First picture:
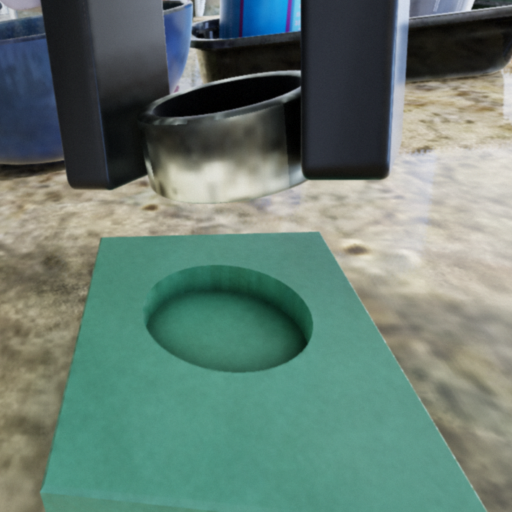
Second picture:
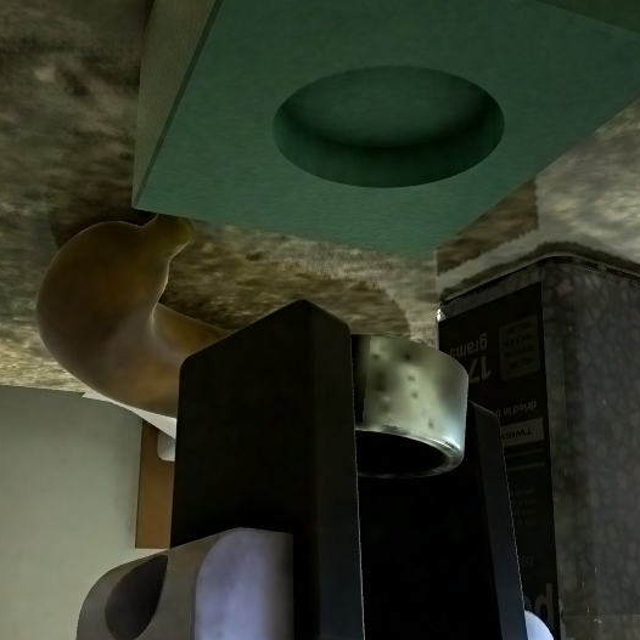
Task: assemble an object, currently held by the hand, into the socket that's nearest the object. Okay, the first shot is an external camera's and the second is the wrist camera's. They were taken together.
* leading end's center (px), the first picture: (232, 169)
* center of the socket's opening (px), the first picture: (222, 310)
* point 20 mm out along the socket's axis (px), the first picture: (225, 216)
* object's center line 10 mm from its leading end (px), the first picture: (223, 101)
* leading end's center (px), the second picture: (373, 371)
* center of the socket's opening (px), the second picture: (387, 134)
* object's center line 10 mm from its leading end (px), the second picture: (365, 446)
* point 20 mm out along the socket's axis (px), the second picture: (389, 280)
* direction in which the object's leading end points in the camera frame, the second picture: [0.10, -0.94, 0.33]
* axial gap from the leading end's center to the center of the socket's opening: 30.5 mm
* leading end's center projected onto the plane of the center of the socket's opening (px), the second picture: (372, 152)
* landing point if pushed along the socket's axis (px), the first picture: (226, 328)

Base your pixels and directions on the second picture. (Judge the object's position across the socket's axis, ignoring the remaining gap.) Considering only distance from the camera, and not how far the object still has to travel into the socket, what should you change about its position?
Move it closer to the camera

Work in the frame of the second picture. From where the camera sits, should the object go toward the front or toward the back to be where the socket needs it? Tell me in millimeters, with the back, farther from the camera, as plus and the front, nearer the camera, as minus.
-4.5 mm

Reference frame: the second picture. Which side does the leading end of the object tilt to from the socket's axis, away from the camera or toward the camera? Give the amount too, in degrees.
6° away

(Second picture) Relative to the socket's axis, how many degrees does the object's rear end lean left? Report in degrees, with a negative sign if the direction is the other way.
6

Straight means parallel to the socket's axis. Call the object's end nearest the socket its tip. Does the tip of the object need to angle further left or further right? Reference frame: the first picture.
Further left

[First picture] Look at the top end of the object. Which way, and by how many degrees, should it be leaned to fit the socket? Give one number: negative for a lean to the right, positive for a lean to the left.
-8°
